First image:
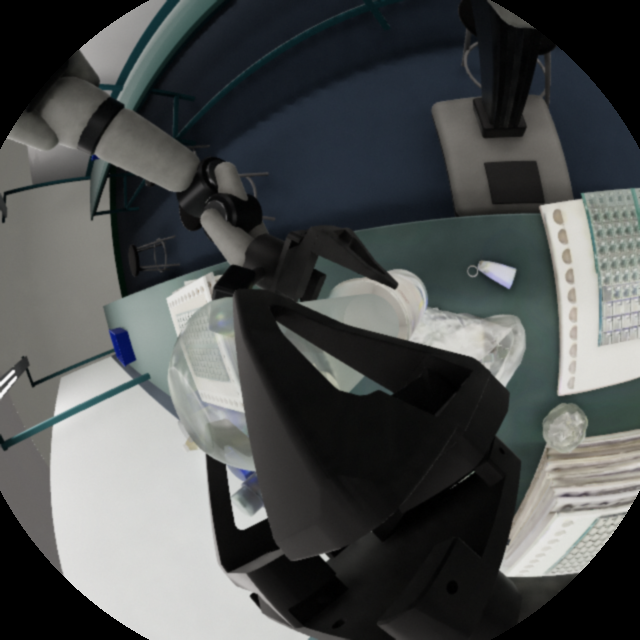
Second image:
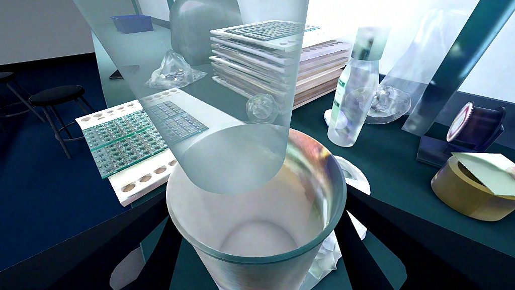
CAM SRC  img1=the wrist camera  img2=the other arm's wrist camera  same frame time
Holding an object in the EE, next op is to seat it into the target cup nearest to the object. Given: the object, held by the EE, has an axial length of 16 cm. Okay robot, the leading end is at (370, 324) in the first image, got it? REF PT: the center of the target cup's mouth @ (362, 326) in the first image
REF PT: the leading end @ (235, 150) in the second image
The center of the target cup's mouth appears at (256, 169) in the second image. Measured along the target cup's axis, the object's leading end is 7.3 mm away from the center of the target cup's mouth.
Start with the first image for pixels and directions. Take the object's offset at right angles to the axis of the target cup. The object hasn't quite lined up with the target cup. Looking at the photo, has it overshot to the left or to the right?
It has overshot to the right.
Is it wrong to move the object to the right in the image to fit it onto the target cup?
Yes
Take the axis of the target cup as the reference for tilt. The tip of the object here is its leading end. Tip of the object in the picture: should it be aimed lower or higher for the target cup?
higher
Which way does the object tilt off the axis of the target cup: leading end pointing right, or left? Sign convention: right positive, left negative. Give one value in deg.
+3.3
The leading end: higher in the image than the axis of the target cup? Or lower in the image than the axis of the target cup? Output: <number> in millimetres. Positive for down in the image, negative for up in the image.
-7.1
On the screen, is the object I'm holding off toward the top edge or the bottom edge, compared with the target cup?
top
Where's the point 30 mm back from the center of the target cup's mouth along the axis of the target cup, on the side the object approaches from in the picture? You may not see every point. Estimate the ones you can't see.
(346, 338)
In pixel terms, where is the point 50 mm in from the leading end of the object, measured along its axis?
(338, 340)
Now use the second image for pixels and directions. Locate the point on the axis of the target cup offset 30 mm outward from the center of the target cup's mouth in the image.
(254, 118)
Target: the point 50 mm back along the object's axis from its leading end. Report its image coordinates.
(213, 46)
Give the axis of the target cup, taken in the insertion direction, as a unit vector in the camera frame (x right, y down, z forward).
[0.03, 0.78, 0.62]
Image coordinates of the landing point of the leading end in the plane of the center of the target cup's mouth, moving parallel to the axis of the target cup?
(236, 160)
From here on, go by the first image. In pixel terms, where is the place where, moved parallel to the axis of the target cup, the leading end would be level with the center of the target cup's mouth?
(373, 321)
